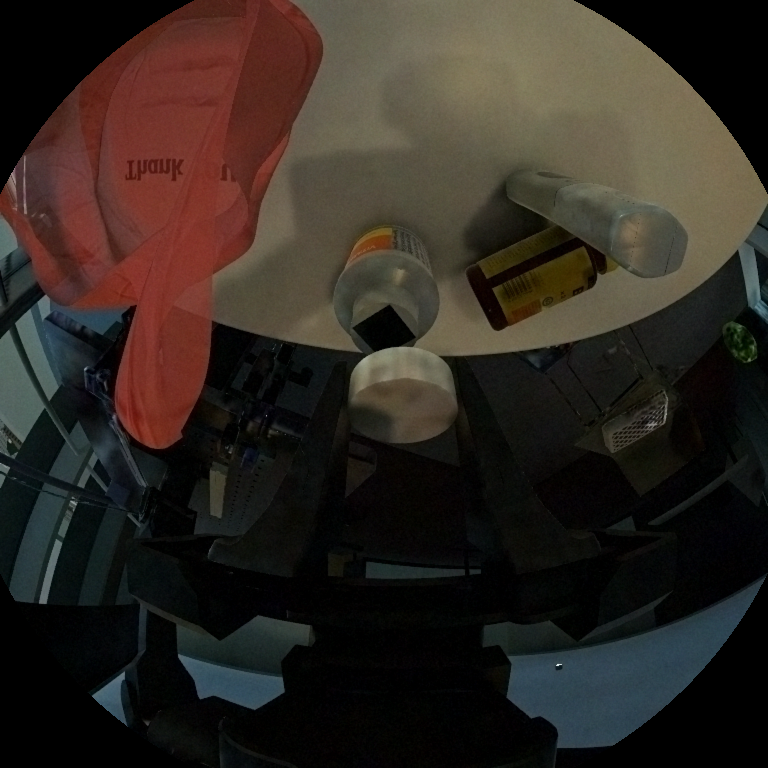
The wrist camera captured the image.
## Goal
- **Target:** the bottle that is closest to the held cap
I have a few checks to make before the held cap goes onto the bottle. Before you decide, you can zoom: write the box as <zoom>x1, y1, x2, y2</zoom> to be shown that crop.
<zoom>290, 230, 500, 440</zoom>
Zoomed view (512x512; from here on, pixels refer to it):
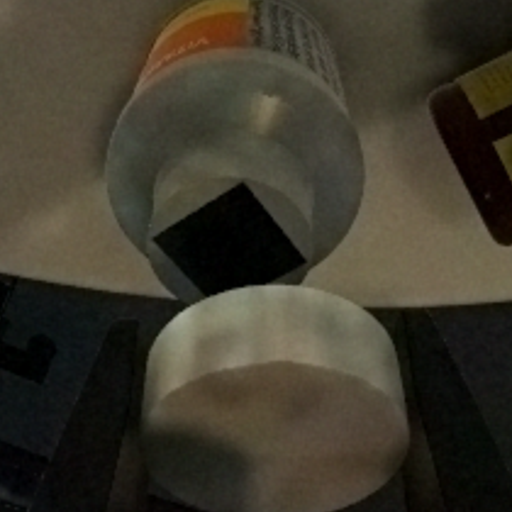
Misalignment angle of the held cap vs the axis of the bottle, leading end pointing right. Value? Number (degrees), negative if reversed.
-1
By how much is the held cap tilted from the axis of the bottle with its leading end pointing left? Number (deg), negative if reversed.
1
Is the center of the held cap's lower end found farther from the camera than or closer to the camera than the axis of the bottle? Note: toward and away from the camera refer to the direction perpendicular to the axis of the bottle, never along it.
Farther
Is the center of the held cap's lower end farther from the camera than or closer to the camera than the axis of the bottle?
Farther
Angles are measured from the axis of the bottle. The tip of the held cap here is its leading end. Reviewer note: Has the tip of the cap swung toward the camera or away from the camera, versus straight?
The tip has swung 5° toward the camera.
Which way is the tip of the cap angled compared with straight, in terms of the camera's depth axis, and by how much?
Toward the camera, 5°
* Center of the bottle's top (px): [229, 250]
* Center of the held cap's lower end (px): [272, 378]
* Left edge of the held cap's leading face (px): [147, 377]
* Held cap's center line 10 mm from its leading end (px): [274, 429]
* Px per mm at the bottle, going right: 5.4
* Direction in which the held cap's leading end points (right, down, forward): [0.02, -0.75, 0.66]
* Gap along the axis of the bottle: 30 mm
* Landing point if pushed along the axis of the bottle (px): [271, 267]
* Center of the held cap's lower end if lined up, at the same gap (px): [222, 360]
